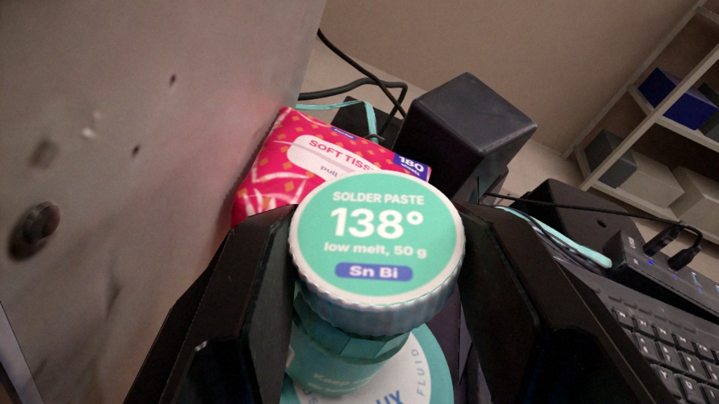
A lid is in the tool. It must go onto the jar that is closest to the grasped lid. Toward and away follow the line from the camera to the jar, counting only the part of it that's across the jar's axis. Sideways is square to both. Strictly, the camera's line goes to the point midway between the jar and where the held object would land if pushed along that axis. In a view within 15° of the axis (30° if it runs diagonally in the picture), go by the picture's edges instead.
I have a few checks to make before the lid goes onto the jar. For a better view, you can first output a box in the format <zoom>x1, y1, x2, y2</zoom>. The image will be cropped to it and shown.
<zoom>260, 110, 520, 370</zoom>
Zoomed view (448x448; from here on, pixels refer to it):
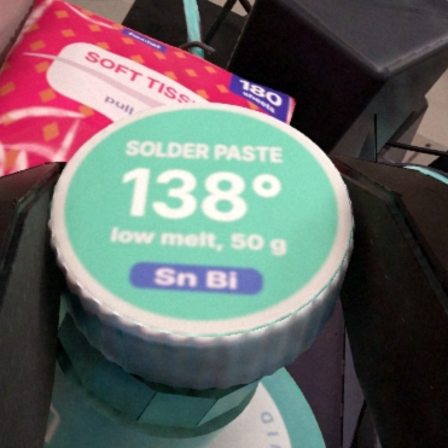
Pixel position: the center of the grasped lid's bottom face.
[198, 258]
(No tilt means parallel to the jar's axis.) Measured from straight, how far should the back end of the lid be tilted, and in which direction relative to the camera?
13°, away from the camera
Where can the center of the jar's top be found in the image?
[179, 293]
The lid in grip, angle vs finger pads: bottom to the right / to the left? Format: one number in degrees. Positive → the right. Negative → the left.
0
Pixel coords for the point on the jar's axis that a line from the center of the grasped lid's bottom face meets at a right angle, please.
[201, 258]
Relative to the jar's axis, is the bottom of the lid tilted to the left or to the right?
right
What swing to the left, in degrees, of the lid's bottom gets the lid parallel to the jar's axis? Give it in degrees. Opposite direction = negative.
17
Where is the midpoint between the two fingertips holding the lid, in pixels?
[192, 171]
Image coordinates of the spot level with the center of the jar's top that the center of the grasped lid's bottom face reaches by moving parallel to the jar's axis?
[177, 293]
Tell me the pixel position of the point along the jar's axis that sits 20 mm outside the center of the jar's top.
[235, 204]
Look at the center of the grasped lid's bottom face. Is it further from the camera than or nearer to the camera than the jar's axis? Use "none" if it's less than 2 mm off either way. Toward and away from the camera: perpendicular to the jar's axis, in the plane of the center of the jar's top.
none
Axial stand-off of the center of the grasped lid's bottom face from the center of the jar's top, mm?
8.5 mm
